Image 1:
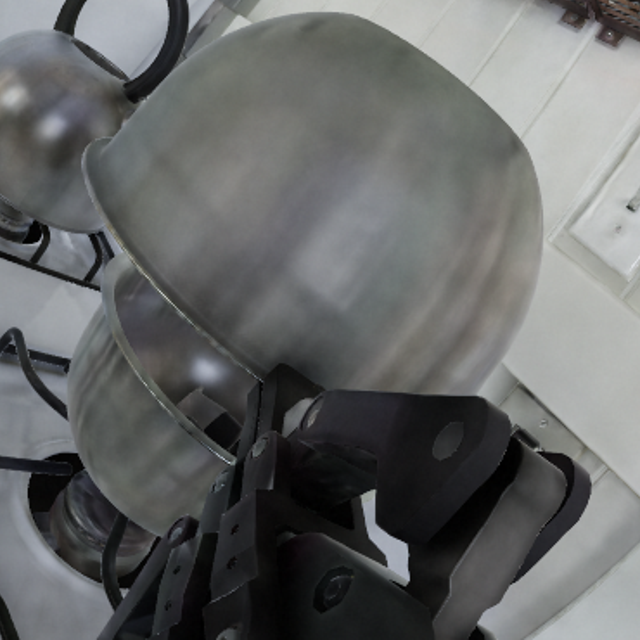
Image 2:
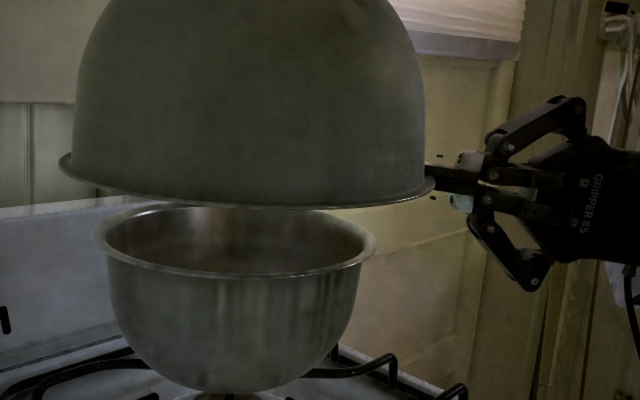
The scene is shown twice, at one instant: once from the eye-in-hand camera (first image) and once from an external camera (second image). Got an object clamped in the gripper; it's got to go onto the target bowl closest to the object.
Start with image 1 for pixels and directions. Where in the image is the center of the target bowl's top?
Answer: (254, 365)
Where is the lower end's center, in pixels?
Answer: (280, 283)
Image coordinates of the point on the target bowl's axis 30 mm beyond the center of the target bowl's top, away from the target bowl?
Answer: (292, 323)
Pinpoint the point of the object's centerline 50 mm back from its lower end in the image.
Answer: (348, 200)
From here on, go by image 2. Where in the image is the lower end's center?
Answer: (252, 167)
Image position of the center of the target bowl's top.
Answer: (238, 230)
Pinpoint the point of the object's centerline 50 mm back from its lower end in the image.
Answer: (257, 82)
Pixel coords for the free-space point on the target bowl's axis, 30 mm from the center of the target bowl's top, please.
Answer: (240, 184)
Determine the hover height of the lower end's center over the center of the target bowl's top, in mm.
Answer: 44.6 mm
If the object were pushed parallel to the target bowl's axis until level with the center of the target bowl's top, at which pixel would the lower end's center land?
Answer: (249, 239)
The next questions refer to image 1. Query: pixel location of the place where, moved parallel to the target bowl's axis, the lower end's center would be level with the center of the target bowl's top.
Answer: (222, 349)
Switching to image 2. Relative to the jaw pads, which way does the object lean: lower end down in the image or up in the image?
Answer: down
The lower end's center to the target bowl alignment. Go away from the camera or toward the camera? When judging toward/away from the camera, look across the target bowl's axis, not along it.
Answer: away
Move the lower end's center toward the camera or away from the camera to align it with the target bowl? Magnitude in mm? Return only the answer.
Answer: away, 19.2 mm
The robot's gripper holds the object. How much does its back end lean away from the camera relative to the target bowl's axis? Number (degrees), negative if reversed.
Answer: 0
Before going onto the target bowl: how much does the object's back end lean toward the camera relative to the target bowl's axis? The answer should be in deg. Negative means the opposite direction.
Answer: 0
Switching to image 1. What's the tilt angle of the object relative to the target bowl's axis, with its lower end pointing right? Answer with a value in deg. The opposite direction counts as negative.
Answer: 0
